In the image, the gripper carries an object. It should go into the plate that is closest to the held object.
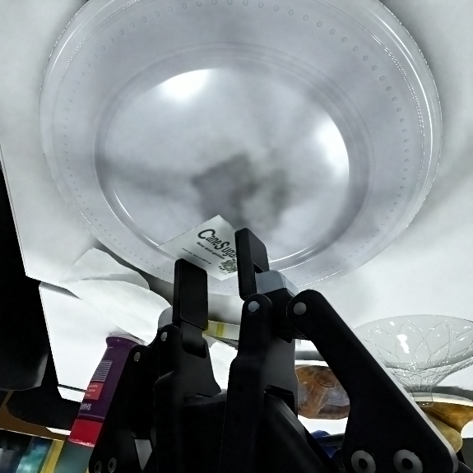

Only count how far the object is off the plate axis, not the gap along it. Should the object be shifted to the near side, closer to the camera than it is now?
Yes
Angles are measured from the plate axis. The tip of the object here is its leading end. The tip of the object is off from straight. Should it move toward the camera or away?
away
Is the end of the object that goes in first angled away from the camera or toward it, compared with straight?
toward
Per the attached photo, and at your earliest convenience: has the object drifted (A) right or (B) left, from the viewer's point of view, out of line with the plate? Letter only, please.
A
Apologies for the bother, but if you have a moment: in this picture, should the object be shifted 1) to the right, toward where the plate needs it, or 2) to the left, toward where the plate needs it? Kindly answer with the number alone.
2
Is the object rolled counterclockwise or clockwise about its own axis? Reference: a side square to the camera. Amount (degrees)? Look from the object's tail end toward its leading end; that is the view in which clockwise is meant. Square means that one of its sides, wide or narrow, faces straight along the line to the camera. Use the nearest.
32° counterclockwise
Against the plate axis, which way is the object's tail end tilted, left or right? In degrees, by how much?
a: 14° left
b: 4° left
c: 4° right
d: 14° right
d
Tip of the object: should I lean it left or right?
Right.
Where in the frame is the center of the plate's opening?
x=223, y=206
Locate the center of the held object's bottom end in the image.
x=219, y=253
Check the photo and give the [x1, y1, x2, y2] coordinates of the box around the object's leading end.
[157, 212, 273, 280]
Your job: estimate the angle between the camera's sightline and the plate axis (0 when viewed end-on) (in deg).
43
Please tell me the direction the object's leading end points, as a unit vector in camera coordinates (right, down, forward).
[-0.09, -0.86, 0.50]
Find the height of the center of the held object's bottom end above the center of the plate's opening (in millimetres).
18.7
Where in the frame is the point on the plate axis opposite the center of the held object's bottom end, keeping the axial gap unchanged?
x=218, y=232
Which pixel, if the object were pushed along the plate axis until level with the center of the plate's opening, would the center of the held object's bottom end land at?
x=223, y=228
